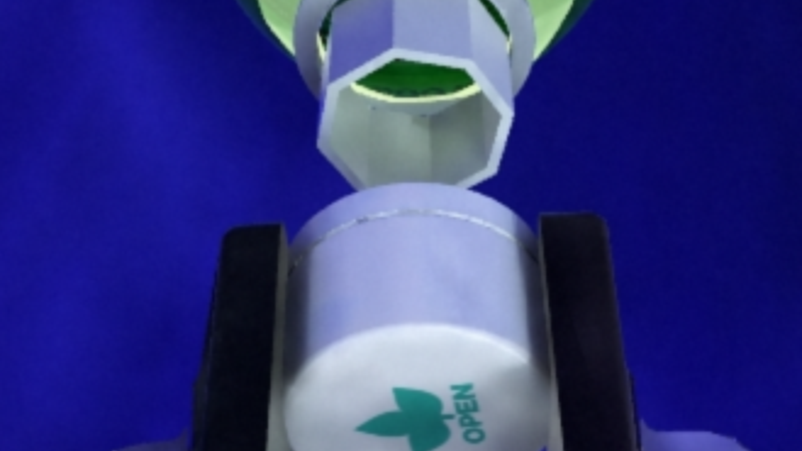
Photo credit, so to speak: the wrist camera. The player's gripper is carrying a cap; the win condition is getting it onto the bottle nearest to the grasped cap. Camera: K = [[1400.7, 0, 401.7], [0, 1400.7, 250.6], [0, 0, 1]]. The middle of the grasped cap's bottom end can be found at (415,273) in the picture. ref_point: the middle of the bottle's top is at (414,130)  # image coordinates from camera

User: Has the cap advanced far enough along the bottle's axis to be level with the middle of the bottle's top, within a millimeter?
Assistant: no

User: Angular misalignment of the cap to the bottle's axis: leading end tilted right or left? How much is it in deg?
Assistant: 1 deg left

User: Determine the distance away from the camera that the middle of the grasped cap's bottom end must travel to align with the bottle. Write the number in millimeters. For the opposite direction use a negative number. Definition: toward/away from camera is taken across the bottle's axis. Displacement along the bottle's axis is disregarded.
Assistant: -4.4

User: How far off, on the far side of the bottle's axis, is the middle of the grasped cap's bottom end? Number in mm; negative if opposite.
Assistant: 4.4
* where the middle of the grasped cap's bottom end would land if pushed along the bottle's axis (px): (413,158)
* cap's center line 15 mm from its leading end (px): (418,377)
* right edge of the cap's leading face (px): (545,270)

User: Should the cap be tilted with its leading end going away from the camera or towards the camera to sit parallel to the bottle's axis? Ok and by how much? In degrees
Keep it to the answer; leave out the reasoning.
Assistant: 5 deg away

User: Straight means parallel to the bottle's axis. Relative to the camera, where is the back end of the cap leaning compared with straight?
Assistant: Away from the camera
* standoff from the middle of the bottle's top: 21.2 mm
